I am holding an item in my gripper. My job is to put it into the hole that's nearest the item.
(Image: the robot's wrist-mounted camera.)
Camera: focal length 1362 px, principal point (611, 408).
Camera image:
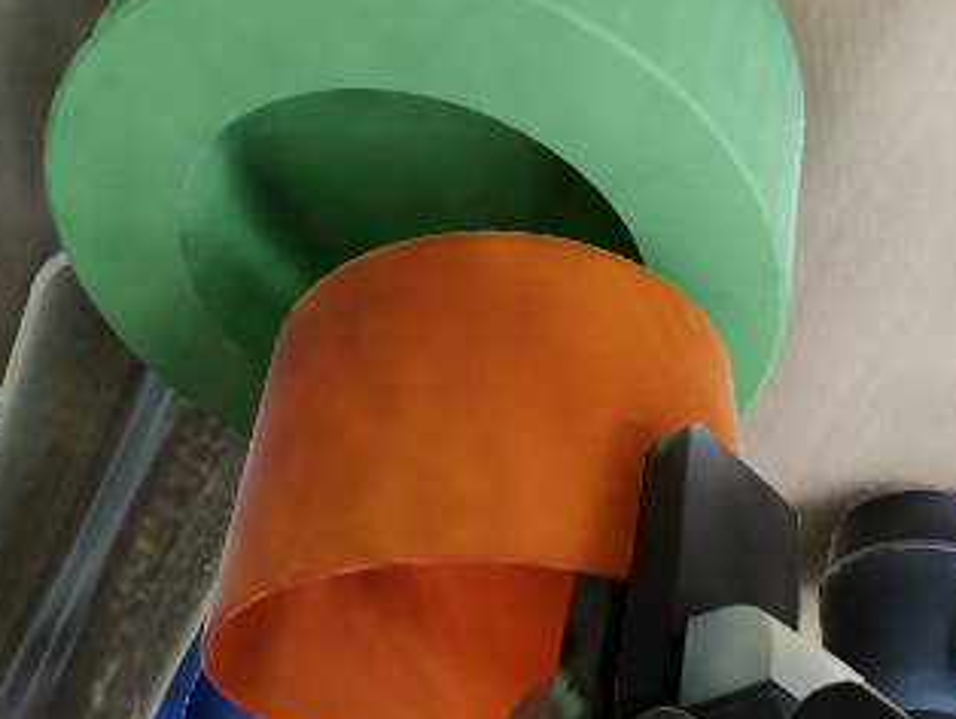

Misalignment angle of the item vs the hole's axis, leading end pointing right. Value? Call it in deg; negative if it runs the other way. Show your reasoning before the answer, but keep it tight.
Leading end at (505, 357)
50 mm back along its center line: (487, 677)
If it were straight, that would be at (427, 649)
The difference has a component of 67.2 px right
At about 7.88 px/mm, that's 67.2 / 7.88 = 8.5 mm
Its tail end leans asin(8.5 / 50) = 10° that way, so its leading end points left
=> -10

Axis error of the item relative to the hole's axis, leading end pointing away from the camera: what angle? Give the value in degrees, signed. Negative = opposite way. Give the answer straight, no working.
-6

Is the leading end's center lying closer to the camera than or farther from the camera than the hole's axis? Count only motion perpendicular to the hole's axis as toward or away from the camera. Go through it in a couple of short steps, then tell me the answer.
Leading end at (505, 357), hole at (414, 287)
Gap along the axis ≈ 5.6 mm
Pushed straight in, it lands at (512, 330)
Its miss has a component of 12.5 px farther from the camera
Scale that way ≈ 4.51 px/mm
Offset = 12.5 / 4.51 = 2.8 mm
=> Farther
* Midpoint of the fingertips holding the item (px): (695, 494)
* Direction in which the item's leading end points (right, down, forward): [0.01, -0.85, 0.53]
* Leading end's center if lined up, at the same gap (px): (405, 313)
